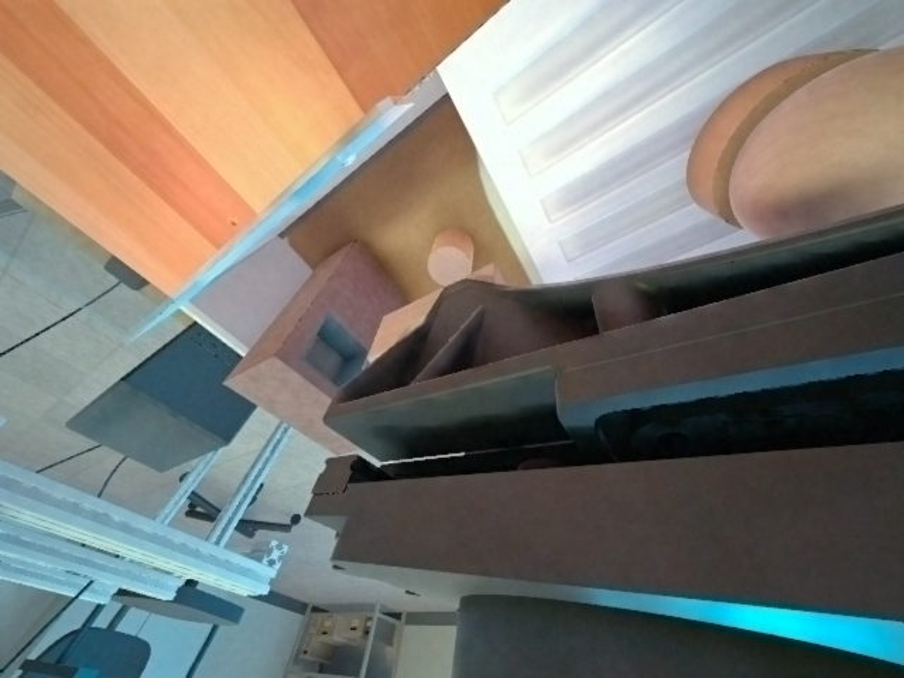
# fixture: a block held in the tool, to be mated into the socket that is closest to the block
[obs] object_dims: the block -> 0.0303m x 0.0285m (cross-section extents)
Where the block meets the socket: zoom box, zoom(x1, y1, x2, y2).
zoom(200, 260, 450, 510)
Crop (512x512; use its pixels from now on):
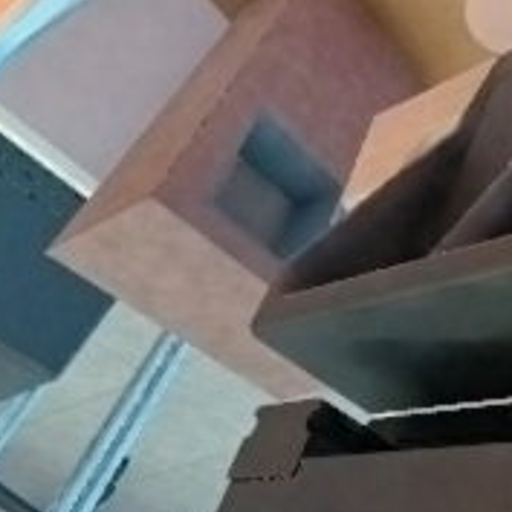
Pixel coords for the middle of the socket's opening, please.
(284, 194)
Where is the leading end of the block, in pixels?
(396, 196)
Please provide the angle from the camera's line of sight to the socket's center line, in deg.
47 degrees
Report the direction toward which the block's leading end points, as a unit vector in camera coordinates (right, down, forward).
[-0.85, 0.35, 0.38]
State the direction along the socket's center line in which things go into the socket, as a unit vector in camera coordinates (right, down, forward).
[-0.85, 0.35, 0.39]
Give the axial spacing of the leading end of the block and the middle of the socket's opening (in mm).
32.0 mm
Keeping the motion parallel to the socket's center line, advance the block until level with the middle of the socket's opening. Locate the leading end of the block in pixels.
(299, 237)
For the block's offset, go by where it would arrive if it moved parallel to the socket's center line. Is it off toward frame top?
No
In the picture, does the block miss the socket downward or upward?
It misses downward in the picture.
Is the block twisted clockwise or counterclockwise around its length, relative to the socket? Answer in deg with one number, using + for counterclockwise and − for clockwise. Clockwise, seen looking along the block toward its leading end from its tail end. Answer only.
0
